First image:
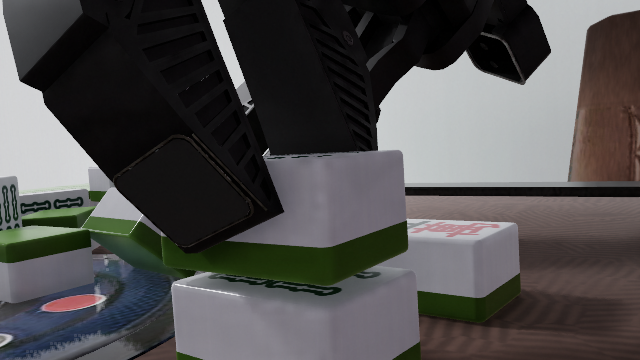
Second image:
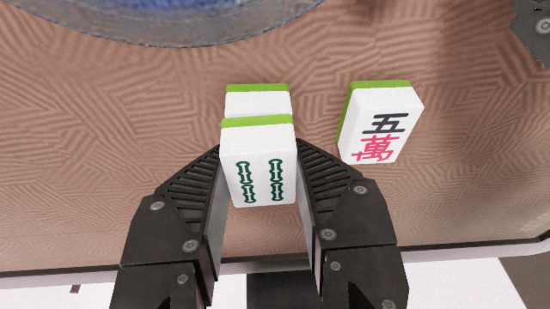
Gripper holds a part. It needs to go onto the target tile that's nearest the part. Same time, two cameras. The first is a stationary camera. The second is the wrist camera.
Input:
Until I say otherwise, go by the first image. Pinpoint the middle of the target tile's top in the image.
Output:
(291, 275)

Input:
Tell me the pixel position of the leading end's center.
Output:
(286, 259)

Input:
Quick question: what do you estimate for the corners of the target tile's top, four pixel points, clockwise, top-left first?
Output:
(166, 281), (268, 252), (420, 268), (327, 309)

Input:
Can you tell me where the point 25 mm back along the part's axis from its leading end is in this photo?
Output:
(279, 156)

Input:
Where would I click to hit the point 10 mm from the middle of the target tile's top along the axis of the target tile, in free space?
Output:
(288, 233)

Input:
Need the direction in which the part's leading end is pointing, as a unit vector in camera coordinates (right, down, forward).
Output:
[0.06, 1.00, 0.07]

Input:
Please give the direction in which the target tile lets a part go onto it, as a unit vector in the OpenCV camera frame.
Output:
[0.06, 1.00, 0.07]

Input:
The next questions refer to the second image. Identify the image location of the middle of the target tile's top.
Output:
(259, 144)

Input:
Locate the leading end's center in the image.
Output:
(260, 146)

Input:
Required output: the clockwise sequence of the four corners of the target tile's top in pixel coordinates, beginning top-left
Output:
(223, 112), (293, 111), (287, 168), (232, 170)

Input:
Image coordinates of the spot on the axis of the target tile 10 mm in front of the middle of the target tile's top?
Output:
(260, 157)

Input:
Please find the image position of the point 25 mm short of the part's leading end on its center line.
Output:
(261, 183)

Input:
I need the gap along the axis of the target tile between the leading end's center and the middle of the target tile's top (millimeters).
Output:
3 mm

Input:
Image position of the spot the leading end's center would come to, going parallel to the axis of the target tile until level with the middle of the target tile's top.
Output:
(260, 142)

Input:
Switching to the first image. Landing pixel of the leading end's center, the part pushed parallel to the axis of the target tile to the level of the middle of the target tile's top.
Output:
(287, 274)

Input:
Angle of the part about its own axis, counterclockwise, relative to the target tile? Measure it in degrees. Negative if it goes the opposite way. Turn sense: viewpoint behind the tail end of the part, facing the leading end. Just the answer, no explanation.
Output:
4

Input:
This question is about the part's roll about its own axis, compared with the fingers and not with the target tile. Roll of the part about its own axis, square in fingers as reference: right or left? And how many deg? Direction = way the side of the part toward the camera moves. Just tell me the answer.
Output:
0°

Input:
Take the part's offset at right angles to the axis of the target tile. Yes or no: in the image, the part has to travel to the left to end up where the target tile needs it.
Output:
No

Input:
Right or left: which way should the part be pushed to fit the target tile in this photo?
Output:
It should be pushed to the right.

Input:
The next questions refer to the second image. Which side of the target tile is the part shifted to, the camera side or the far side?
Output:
The camera side, 2 mm.

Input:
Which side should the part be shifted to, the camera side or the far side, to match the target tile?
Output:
The far side, 2 mm.
